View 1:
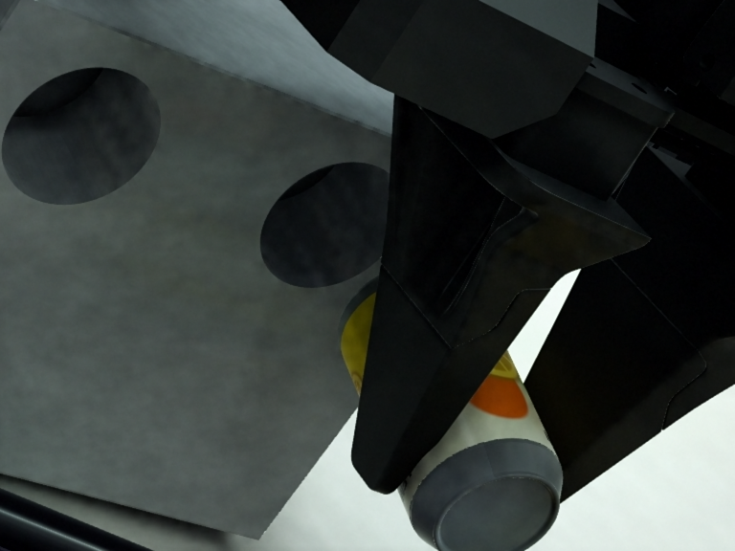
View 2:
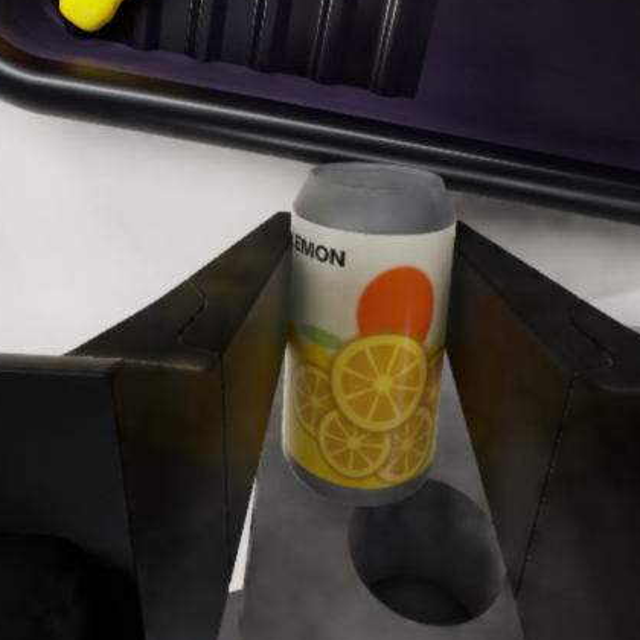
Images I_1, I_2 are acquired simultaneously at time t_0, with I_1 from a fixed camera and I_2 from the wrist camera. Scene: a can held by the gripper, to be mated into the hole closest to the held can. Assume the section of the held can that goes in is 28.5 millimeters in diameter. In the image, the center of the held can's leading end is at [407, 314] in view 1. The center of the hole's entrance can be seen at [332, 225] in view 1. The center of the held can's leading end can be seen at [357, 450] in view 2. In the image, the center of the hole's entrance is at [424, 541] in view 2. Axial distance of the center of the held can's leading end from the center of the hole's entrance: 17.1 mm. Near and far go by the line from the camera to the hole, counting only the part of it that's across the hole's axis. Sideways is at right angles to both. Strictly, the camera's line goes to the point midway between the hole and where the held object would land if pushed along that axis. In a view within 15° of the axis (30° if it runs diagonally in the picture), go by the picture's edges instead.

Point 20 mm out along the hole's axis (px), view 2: [432, 454]
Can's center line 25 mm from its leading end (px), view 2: [365, 324]
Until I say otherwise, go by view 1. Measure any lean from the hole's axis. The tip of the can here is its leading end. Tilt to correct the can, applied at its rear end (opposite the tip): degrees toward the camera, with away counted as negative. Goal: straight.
1.8°
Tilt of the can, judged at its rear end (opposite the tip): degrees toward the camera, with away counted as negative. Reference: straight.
-1.8°
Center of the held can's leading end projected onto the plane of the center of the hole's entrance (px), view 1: [373, 259]
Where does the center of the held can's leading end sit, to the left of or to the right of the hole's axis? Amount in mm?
3.2 mm right
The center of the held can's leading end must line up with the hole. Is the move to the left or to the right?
Left
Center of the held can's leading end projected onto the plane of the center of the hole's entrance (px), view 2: [353, 521]
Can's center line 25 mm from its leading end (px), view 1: [448, 409]
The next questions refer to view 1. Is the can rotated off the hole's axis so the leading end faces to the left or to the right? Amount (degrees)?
6.4° right
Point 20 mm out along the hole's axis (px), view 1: [372, 290]
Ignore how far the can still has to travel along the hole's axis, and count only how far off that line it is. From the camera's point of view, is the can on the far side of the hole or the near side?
The far side
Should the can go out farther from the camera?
No
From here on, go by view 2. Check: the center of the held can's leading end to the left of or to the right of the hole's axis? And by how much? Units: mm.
13.6 mm left
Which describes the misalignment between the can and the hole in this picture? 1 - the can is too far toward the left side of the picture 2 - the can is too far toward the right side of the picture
1
